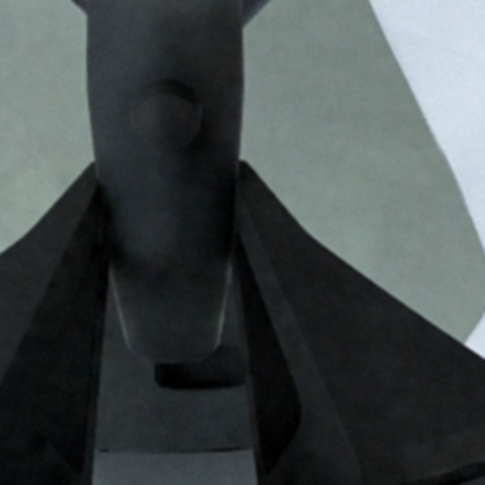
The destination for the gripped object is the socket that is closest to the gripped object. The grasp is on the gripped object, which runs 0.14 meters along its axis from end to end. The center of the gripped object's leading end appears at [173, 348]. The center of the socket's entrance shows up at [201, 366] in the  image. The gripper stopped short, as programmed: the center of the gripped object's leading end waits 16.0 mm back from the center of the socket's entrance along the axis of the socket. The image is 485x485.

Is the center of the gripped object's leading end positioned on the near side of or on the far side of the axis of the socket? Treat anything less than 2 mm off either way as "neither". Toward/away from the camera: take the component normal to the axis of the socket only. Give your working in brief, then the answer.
Leading end at [173, 348], socket at [201, 366]
Gap along the axis ≈ 16.0 mm
Pushed straight in, it lands at [174, 382]
Its miss has a component of 16.1 px to the near side
Scale that way ≈ 2.3 px/mm
Offset = 16.1 / 2.3 = 7.0 mm
Answer: near side
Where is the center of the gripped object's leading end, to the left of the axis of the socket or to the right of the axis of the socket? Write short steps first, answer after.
Leading end at [173, 348], socket at [201, 366]
Gap along the axis ≈ 16.0 mm
Pushed straight in, it lands at [174, 382]
Its miss has a component of 27.6 px left
Scale that way ≈ 3.31 px/mm
Offset = 27.6 / 3.31 = 8.3 mm
Answer: left
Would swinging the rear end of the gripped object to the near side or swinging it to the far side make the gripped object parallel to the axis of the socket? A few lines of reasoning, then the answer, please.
Leading end at [173, 348]
50 mm back along its center line: [169, 235]
If it were straight, that would be at [170, 204]
The difference has a component of 26.8 px to the near side
At about 2.29 px/mm, that's 26.8 / 2.29 = 11.7 mm
Its rear end leans asin(11.7 / 50) = 14° that way, so its leading end points to the far side
Answer: far side
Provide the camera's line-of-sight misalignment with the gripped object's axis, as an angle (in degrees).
30°
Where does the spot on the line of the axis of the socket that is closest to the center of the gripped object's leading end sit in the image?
[202, 332]
